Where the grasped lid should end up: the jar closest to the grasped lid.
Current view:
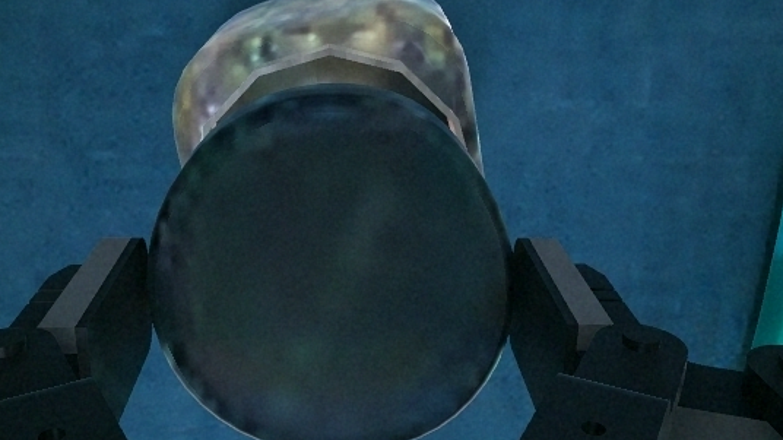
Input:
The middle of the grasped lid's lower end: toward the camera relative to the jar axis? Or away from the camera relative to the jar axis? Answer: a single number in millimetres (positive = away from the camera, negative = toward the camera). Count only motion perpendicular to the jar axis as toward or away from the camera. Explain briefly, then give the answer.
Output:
Leading end at [336, 260], jar at [334, 194]
Gap along the axis ≈ 23.9 mm
Pushed straight on, it lands at [336, 224]
Its miss has a component of 29.9 px away from the camera
Scale that way ≈ 4.46 px/mm
Offset = 29.9 / 4.46 = 6.7 mm
Answer: 6.7
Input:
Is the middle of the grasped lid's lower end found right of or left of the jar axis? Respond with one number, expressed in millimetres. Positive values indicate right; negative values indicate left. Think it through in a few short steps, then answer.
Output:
Leading end at [336, 260], jar at [334, 194]
Gap along the axis ≈ 23.9 mm
Pushed straight on, it lands at [336, 224]
Its miss has a component of 2.1 px right
Scale that way ≈ 4.64 px/mm
Offset = 2.1 / 4.64 = 0.5 mm
Answer: 0.5
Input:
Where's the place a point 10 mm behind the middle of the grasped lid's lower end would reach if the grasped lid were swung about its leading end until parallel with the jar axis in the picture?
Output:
[336, 278]
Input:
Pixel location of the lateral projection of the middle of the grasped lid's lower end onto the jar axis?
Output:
[334, 226]
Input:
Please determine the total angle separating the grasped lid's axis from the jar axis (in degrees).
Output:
2
